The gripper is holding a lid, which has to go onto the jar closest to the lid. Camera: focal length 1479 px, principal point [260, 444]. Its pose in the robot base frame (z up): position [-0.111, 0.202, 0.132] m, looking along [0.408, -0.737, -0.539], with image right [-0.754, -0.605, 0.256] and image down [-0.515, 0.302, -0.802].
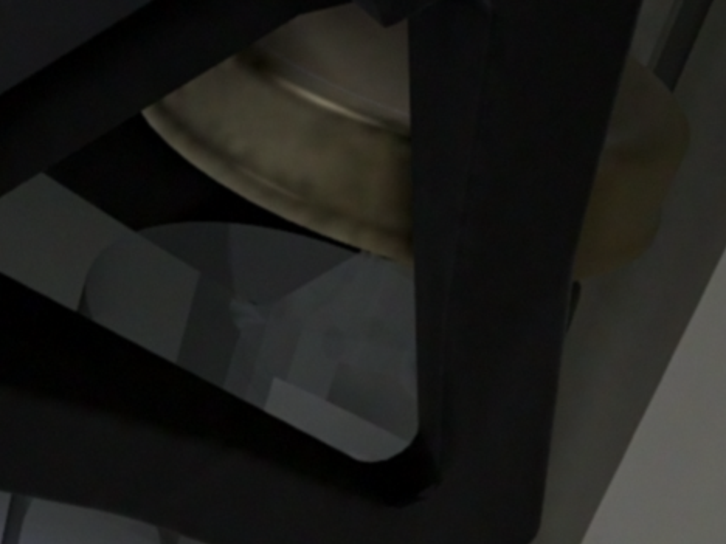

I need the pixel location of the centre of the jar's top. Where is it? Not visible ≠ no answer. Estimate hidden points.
[296, 325]

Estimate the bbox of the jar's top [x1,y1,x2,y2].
[84, 221, 502, 455]

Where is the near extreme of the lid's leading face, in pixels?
[360, 251]

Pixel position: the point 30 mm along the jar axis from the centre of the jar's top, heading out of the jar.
[392, 26]

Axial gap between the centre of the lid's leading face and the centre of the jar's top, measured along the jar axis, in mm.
21 mm

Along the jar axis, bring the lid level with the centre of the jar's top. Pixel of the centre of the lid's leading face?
[325, 341]

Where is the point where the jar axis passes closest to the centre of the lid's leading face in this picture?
[362, 121]

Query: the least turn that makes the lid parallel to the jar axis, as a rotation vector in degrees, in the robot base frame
[1, 1, 0]

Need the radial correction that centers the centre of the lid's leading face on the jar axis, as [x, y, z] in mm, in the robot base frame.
[3.3, 0.4, 0.0]

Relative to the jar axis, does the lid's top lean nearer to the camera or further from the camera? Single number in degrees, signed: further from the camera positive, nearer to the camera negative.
-1

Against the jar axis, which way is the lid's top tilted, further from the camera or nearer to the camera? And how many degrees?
1° nearer

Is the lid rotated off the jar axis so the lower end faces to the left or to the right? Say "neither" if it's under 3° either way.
neither

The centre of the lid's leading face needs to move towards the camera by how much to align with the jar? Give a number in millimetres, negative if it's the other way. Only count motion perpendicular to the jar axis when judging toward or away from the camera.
-1
